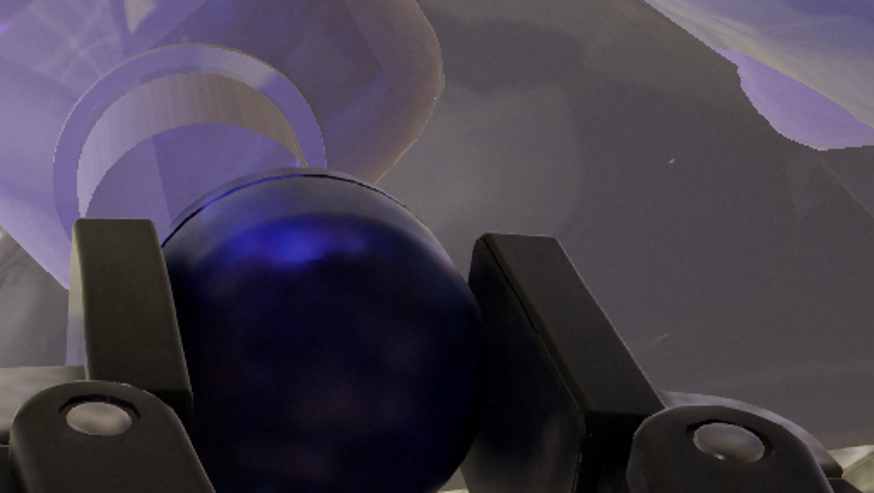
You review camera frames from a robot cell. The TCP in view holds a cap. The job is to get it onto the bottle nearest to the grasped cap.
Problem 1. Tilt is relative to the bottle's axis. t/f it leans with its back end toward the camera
true

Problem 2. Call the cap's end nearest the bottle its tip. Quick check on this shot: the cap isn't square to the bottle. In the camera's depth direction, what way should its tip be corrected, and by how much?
Toward the camera, 8°

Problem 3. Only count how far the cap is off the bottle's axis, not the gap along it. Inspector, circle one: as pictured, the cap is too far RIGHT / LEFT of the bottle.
Right

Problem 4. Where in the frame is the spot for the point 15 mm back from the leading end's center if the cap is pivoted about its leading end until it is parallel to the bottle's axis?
(316, 401)

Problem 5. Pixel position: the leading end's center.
(291, 323)

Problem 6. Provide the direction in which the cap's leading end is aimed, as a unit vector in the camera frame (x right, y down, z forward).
[0.02, -0.31, 0.95]

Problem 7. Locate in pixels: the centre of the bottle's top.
(203, 236)

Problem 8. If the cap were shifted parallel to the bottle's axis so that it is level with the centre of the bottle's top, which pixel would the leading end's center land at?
(256, 218)
